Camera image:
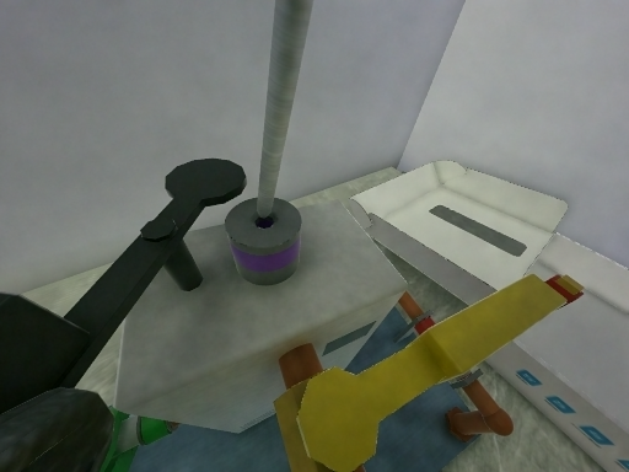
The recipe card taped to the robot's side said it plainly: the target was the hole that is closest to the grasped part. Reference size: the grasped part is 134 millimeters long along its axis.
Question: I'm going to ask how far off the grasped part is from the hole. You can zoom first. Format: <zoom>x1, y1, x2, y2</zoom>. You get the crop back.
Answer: <zoom>190, 110, 330, 250</zoom>
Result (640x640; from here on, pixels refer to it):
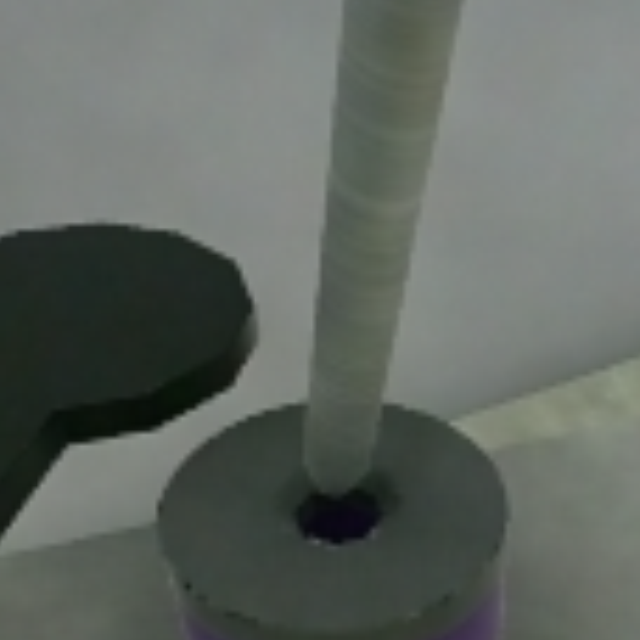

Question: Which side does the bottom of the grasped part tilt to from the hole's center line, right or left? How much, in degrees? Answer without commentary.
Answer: left, 7°

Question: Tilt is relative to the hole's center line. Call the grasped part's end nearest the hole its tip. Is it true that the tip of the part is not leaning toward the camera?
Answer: Yes

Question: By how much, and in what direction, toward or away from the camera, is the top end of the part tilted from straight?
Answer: 19° toward the camera

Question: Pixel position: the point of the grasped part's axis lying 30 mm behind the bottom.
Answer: (374, 201)

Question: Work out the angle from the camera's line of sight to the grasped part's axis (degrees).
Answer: 30°

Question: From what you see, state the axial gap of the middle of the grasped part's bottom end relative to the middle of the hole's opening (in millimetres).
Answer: 2.3 mm

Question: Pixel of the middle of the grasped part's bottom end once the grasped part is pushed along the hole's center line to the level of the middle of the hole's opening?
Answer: (335, 505)
